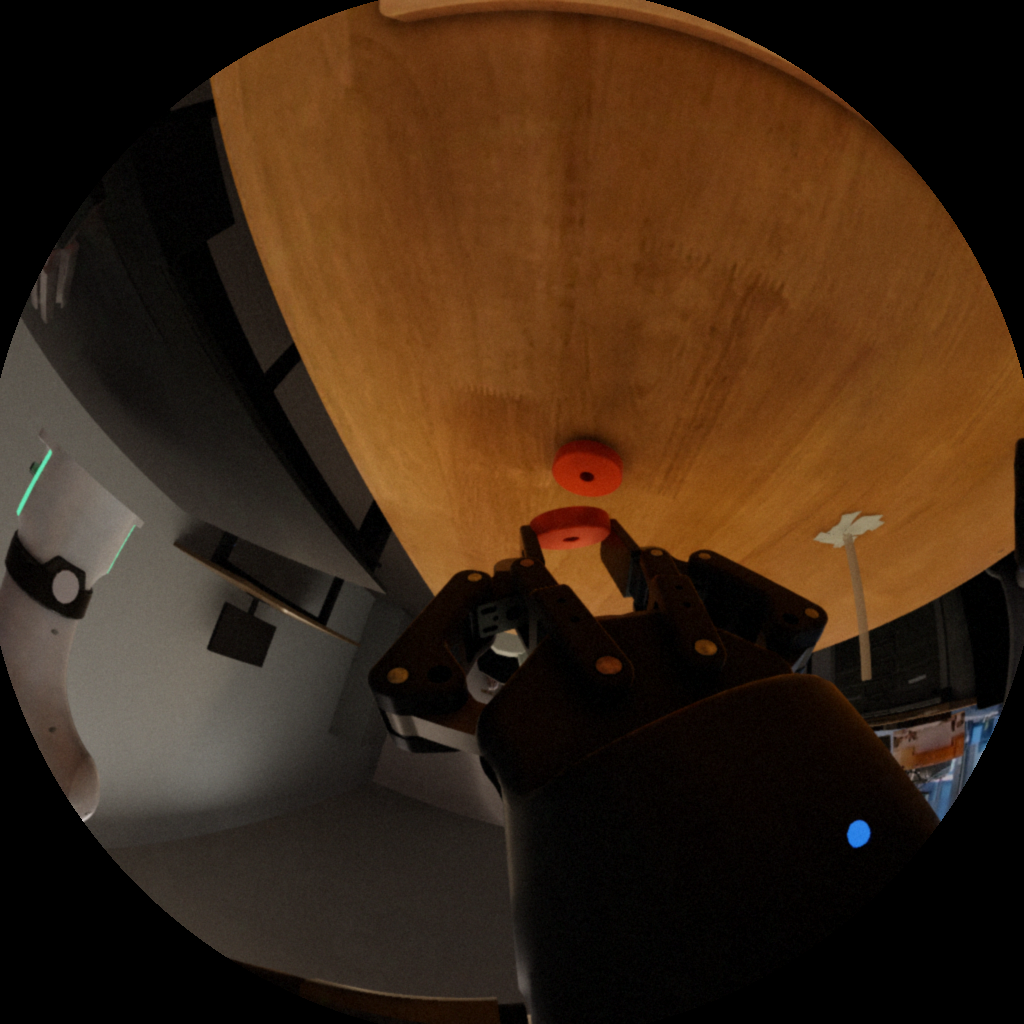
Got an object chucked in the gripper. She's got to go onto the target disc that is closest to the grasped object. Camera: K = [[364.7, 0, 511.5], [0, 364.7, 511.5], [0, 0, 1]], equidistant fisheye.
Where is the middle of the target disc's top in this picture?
(586, 477)
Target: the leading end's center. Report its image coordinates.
(568, 520)
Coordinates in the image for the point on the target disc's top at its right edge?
(621, 483)
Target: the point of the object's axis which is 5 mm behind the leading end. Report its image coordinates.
(570, 530)
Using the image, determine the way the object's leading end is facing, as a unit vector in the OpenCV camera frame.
[-0.07, -0.93, 0.35]
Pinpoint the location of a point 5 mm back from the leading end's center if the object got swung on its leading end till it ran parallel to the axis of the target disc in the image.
(567, 529)
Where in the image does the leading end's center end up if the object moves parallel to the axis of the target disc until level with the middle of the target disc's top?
(578, 469)
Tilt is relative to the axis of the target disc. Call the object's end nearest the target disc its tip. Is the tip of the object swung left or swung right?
It's swung left.
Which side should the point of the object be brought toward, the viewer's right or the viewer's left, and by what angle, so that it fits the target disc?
The viewer's right, 17°
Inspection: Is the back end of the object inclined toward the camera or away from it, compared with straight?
The back end is inclined 11° away from the camera.
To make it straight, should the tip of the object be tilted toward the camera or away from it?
The tip should be tilted 11° away from the camera.
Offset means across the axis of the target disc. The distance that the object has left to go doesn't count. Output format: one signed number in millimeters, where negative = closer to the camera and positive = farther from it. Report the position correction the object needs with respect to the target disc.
5.3
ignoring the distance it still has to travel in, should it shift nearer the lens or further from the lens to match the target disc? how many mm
further from the lens, 5.3 mm
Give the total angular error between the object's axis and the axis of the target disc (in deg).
21°
